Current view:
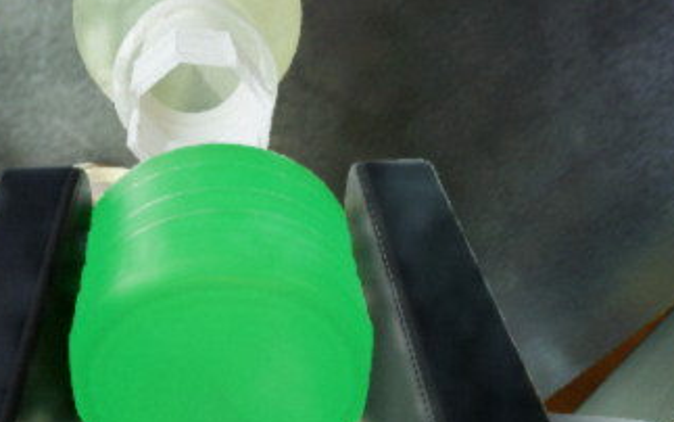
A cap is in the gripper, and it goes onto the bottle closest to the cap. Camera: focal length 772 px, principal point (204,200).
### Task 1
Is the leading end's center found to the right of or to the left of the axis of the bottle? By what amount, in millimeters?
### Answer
0 mm

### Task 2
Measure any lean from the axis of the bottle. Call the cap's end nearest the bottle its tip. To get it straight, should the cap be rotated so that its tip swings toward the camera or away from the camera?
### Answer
Away from the camera

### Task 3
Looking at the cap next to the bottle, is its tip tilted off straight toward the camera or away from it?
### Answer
Its tip is tilted off toward the camera.

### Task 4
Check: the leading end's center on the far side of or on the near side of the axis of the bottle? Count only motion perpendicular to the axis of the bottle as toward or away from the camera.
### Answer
Far side

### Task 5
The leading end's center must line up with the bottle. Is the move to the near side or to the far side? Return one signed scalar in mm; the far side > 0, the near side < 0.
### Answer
-2

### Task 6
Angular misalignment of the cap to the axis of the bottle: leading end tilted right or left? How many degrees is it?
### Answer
Right, 3°

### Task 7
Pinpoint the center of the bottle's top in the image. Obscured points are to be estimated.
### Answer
(199,124)

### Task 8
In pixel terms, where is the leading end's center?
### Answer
(216,247)

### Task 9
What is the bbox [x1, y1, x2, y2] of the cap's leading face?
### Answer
[87, 134, 345, 340]

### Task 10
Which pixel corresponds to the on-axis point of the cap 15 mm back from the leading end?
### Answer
(221,361)

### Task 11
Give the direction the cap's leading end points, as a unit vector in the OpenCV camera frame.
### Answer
[-0.01, -0.57, 0.82]

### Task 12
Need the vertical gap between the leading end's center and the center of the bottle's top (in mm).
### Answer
31 mm

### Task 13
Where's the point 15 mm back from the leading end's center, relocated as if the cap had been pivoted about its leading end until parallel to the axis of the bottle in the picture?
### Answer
(227,337)

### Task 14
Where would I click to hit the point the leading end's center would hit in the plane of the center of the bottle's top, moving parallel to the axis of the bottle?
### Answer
(203,135)

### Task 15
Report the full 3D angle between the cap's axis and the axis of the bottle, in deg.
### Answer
10°
